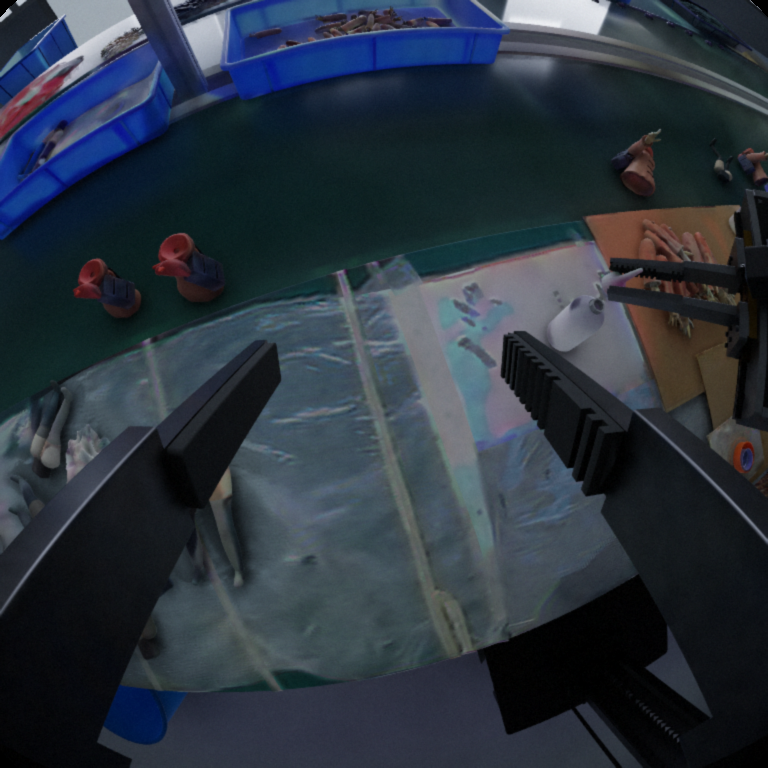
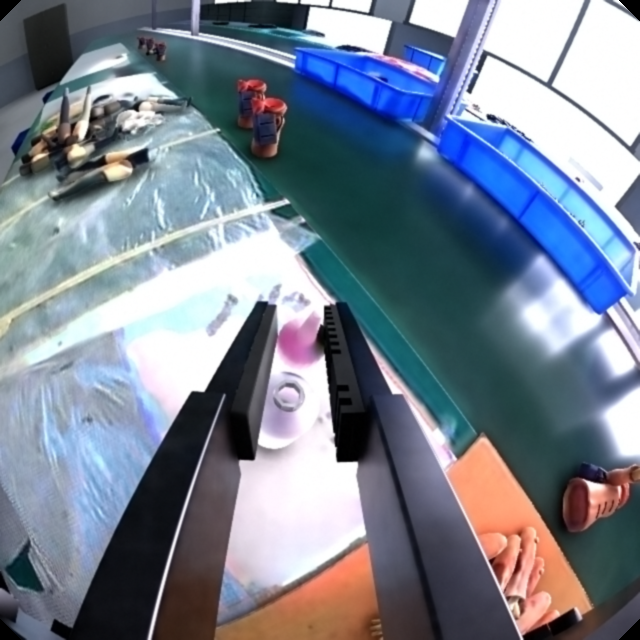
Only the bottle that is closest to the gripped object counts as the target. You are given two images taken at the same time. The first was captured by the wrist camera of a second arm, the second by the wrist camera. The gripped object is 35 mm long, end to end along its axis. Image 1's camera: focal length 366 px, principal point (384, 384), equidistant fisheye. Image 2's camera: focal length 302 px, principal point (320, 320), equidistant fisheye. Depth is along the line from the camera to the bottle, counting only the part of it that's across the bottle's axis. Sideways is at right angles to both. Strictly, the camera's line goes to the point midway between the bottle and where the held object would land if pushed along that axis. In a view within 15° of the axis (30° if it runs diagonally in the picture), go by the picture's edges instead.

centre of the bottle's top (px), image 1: (598, 304)
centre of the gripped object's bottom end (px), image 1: (608, 286)
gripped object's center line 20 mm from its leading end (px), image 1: (627, 277)
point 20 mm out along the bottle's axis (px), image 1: (611, 295)
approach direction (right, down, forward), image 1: [0.01, 0.17, 0.99]
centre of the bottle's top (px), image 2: (289, 393)
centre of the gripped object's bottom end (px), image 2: (299, 347)
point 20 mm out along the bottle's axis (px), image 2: (292, 376)
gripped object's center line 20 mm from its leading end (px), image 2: (307, 330)
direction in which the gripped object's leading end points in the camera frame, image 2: [-0.18, 0.32, 0.93]
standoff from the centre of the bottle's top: 28.2 mm
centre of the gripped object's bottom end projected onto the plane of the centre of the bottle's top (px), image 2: (292, 375)
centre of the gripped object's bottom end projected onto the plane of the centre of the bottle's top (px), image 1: (590, 300)
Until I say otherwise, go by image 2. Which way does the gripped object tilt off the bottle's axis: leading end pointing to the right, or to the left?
left
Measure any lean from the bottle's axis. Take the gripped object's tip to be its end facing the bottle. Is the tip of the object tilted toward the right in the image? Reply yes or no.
no
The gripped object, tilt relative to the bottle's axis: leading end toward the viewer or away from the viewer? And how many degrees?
11.8° away
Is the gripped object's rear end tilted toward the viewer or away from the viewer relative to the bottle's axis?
toward
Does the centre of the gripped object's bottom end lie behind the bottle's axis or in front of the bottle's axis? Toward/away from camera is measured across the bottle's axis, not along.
behind
